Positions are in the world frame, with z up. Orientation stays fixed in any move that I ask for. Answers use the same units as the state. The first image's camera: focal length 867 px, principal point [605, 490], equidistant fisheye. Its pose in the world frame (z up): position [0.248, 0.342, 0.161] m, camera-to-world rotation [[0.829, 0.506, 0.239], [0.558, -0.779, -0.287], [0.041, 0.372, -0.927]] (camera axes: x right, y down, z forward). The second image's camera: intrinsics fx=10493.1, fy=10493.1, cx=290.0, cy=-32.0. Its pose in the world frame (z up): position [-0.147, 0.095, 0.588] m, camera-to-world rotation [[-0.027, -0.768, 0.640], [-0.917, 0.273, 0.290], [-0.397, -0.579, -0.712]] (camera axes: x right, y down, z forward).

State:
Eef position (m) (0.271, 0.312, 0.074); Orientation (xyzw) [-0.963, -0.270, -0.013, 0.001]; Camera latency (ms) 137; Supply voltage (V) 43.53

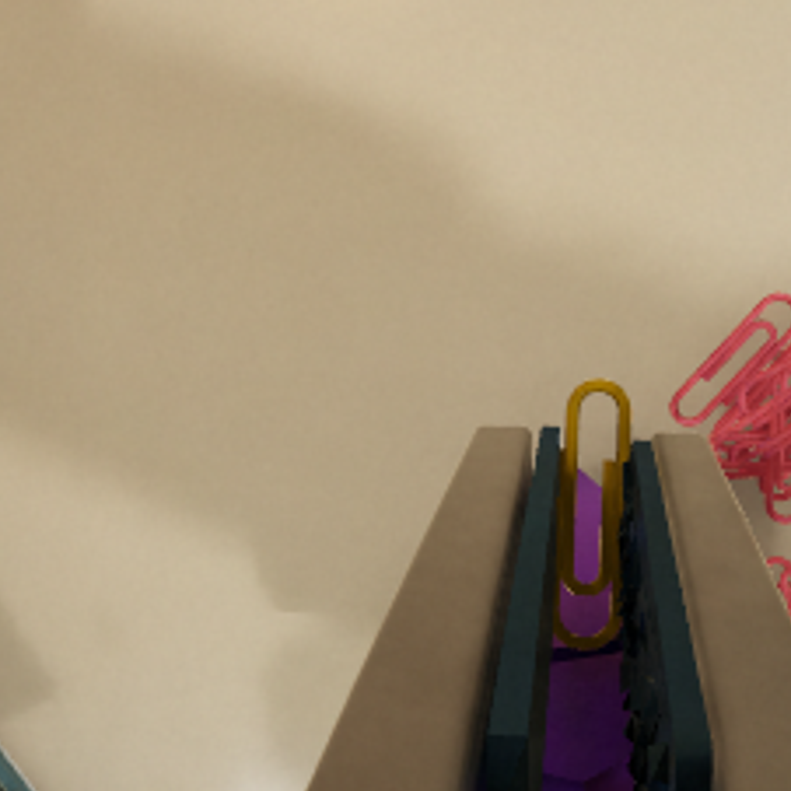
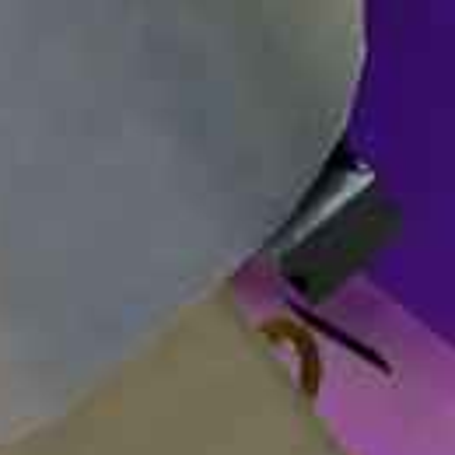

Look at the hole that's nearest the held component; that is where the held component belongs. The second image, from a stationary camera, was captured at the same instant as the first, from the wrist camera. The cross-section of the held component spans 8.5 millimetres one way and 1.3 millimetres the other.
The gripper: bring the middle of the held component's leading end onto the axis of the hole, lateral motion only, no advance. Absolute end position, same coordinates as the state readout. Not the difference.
(0.271, 0.312, 0.072)
